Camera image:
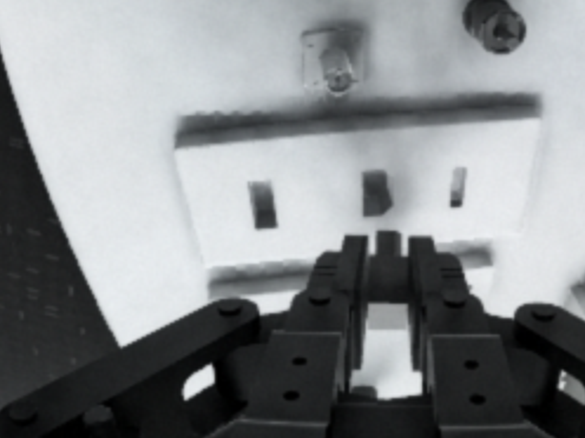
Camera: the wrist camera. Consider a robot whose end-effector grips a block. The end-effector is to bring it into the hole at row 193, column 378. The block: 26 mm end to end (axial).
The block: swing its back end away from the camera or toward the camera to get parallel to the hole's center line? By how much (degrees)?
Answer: 15 degrees toward
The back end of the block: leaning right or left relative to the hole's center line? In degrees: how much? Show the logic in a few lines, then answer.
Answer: Leading end at (389, 243)
20 mm back along its center line: (387, 300)
If it were straight, that would be at (401, 288)
The difference has a component of 16.0 px left
At about 3.32 px/mm, that's 16.0 / 3.32 = 4.8 mm
Its back end leans asin(4.8 / 20) = 14° that way, so its leading end points right
Answer: 14 degrees left
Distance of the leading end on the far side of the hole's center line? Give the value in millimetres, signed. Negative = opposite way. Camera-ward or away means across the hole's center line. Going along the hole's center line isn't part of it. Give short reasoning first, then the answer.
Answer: Leading end at (389, 243), hole at (378, 193)
Gap along the axis ≈ 11.0 mm
Pushed straight in, it lands at (383, 222)
Its miss has a component of 29.0 px away from the camera
Scale that way ≈ 2.33 px/mm
Offset = 29.0 / 2.33 = 12.4 mm
Answer: 12.4
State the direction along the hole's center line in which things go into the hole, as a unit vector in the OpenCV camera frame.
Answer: [-0.19, -0.61, 0.77]
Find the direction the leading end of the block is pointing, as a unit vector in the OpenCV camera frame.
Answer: [0.01, -0.83, 0.57]
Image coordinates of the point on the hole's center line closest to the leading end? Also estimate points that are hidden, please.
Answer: (383, 214)
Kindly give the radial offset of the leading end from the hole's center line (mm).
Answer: 12.5
